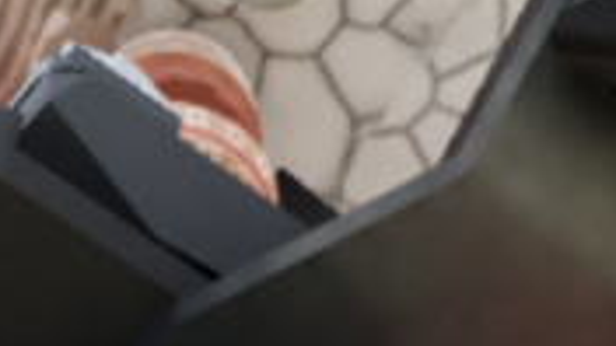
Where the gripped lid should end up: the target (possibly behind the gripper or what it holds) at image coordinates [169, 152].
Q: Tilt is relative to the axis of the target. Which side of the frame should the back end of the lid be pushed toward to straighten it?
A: Right
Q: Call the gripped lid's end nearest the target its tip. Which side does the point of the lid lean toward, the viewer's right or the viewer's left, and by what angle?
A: The viewer's right, 6°
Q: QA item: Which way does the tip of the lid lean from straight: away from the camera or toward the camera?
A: The tip leans 15° toward the camera.
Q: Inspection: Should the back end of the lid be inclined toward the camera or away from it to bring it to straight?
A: The back end should be inclined 15° toward the camera.
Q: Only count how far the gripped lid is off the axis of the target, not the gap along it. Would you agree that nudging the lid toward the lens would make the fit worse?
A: Yes
